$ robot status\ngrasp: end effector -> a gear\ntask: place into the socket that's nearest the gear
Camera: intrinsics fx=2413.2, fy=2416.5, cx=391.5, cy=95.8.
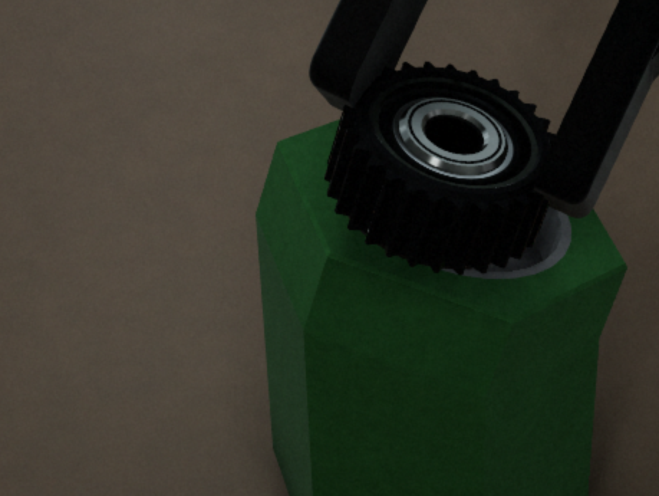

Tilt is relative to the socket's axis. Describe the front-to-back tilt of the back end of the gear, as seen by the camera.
Leaning toward the camera

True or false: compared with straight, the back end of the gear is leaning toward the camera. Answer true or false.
true

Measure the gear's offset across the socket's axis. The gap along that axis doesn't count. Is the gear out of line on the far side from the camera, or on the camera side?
On the camera side, 17.5 mm.

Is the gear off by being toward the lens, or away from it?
Toward the lens, 17.5 mm.
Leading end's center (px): (431, 202)
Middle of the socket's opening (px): (452, 201)
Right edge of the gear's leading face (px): (536, 238)
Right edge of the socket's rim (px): (560, 238)
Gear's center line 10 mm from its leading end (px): (451, 143)
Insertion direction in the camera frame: [-0.27, 0.82, 0.50]
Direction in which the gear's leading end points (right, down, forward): [-0.24, 0.76, 0.60]
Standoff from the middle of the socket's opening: 9.7 mm
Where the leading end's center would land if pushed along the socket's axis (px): (410, 261)
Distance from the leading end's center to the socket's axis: 17.7 mm
